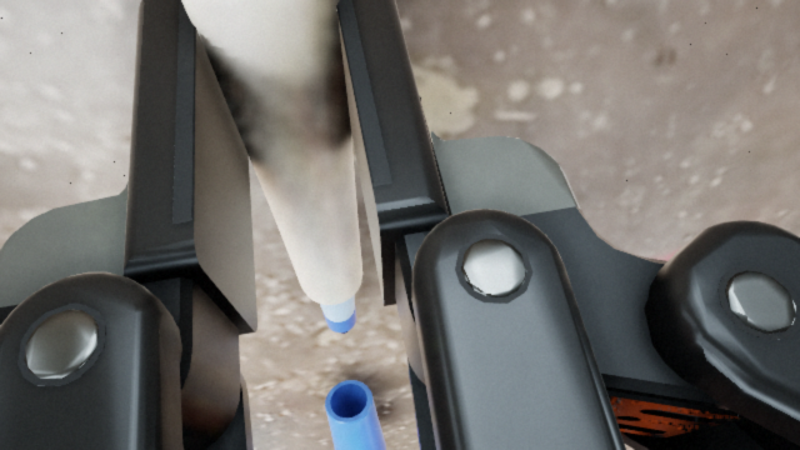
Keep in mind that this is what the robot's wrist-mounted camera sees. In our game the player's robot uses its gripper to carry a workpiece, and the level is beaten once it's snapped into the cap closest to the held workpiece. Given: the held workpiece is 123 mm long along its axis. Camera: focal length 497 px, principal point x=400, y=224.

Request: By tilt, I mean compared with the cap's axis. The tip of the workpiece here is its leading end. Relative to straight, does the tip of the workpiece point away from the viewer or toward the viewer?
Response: away
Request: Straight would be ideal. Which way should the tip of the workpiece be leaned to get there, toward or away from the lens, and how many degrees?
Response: Toward the lens, 13°
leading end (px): x=344, y=330
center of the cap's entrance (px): x=348, y=400
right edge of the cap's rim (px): x=366, y=395
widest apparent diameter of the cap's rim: 38 px
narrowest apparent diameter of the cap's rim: 33 px
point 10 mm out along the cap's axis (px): x=344, y=382
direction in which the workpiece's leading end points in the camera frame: [0.01, 0.59, 0.80]
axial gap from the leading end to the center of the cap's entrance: 33.9 mm
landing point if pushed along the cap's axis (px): x=359, y=397
